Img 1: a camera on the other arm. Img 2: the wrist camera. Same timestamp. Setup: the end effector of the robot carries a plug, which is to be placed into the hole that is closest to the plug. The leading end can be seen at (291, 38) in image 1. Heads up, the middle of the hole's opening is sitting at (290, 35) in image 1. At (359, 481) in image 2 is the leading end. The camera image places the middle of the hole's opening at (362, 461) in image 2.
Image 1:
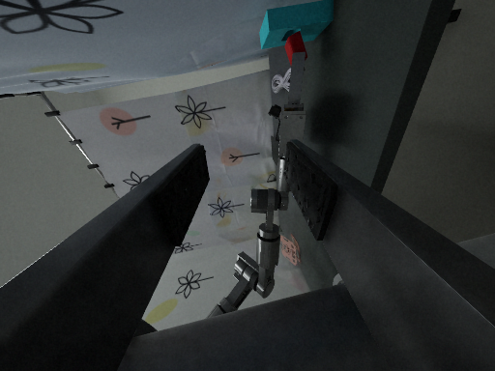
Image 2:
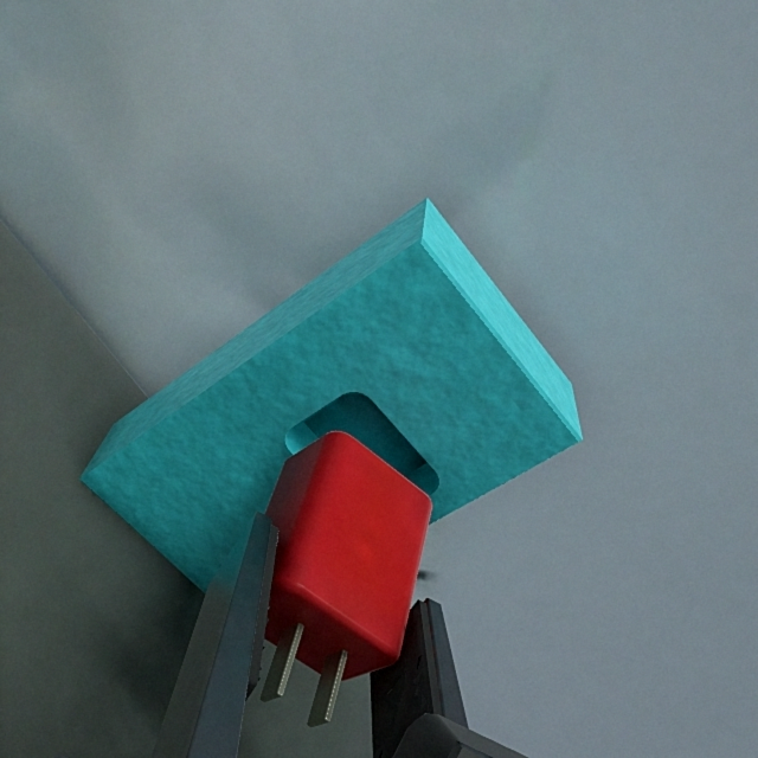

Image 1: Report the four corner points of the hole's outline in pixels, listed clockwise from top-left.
(287, 30), (301, 28), (293, 39), (280, 41)
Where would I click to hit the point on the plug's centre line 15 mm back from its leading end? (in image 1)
(294, 47)
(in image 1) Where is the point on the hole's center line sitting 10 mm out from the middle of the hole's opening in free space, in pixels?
(290, 41)
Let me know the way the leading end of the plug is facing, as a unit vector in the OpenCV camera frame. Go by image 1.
[-0.43, -0.86, -0.26]
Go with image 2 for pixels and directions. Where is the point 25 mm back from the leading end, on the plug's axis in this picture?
(335, 559)
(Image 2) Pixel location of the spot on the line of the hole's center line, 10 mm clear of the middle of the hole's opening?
(358, 483)
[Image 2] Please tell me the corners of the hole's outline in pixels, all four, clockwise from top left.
(276, 437), (357, 384), (447, 485), (366, 531)
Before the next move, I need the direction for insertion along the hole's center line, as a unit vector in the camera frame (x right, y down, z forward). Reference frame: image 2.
[0.09, -0.50, 0.86]
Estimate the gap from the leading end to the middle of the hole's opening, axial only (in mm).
6
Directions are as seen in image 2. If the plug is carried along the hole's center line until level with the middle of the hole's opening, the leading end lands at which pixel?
(361, 466)
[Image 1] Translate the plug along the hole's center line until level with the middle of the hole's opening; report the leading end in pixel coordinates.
(291, 34)
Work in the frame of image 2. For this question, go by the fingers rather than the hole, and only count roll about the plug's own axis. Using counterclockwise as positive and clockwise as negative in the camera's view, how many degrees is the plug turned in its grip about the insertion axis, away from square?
-12°
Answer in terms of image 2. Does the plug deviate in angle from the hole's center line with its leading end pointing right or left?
right
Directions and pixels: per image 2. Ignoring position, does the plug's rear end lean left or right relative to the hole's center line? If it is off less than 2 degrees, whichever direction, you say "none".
left
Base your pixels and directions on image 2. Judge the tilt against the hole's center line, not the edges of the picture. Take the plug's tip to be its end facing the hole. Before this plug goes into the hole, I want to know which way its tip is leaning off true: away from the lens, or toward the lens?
Toward the lens
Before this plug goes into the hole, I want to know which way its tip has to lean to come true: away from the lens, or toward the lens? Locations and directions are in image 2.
Away from the lens
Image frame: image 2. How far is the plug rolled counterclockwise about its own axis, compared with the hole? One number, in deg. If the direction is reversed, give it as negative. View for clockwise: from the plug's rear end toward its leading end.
7
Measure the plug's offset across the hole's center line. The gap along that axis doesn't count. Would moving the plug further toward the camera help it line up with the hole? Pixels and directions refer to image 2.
Yes
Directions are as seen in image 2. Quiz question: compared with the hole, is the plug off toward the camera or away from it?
Away from it
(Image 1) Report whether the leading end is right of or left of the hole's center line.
right
